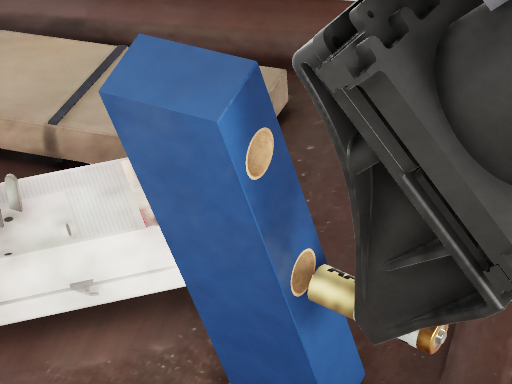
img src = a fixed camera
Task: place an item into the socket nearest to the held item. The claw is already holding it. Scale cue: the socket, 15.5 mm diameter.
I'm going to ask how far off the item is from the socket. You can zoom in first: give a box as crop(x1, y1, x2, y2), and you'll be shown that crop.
crop(250, 210, 360, 320)
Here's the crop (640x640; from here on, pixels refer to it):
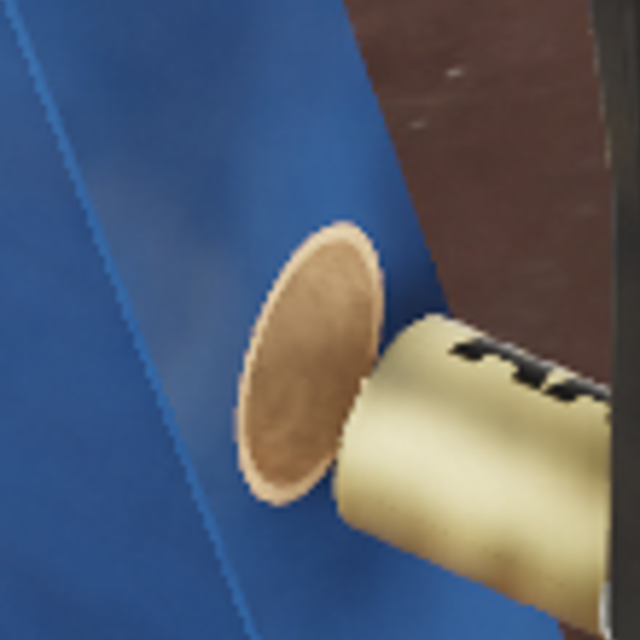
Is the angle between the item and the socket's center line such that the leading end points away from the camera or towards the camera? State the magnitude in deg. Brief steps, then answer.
If it were straight, the item would be seen about 65° from end-on
It's seen about 70° from end-on
Its tail end leans 70 - 65 = 5° away from the camera, so its leading end points towards the camera
Answer: towards, 5°
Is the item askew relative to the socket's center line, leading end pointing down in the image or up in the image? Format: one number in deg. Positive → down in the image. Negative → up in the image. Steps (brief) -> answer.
Leading end at [388, 417]
10 mm back along its center line: [531, 481]
If it were straight, that would be at [533, 461]
The difference has a component of 19.9 px down in the image
At about 16.7 px/mm, that's 19.9 / 16.7 = 1.2 mm
Its tail end leans asin(1.2 / 10) = 7° that way, so its leading end points up in the image
Answer: -7
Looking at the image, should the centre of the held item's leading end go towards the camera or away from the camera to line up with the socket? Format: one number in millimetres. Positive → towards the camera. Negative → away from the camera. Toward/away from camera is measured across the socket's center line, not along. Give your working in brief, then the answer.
Leading end at [388, 417], socket at [310, 364]
Gap along the axis ≈ 5.8 mm
Pushed straight in, it lands at [306, 393]
Its miss has a component of 4.1 px away from the camera
Scale that way ≈ 7.13 px/mm
Offset = 4.1 / 7.13 = 0.6 mm
Answer: 0.6
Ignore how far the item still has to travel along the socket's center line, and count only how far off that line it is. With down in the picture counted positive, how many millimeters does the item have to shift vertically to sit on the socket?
-1.8 mm
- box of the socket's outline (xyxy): [245, 240, 373, 487]
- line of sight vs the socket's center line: 64°
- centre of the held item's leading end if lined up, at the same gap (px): [393, 388]
